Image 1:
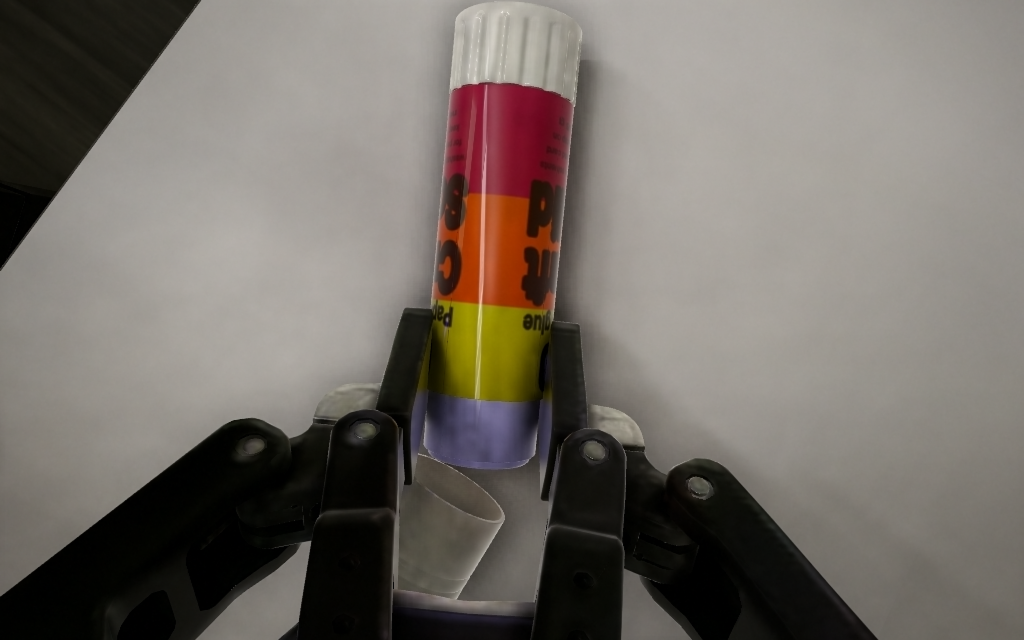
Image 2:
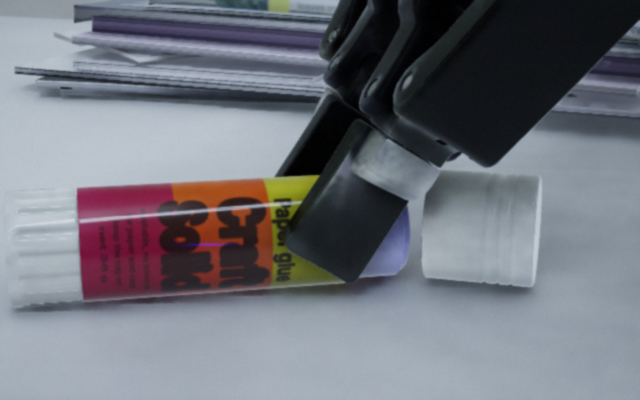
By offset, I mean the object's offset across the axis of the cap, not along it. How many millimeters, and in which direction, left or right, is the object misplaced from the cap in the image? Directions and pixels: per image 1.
1 mm, right
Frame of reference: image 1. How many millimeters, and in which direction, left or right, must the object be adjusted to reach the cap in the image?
1 mm, left
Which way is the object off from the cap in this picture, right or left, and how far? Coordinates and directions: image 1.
Right, 1 mm
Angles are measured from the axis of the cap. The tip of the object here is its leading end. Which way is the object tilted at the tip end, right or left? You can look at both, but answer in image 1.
Right
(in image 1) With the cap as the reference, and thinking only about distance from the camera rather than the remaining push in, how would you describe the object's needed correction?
Closer to the camera
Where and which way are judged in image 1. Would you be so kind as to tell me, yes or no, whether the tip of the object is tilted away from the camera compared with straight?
Yes
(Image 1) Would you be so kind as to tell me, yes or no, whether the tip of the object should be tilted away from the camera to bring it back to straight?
No
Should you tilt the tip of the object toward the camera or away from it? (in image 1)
toward
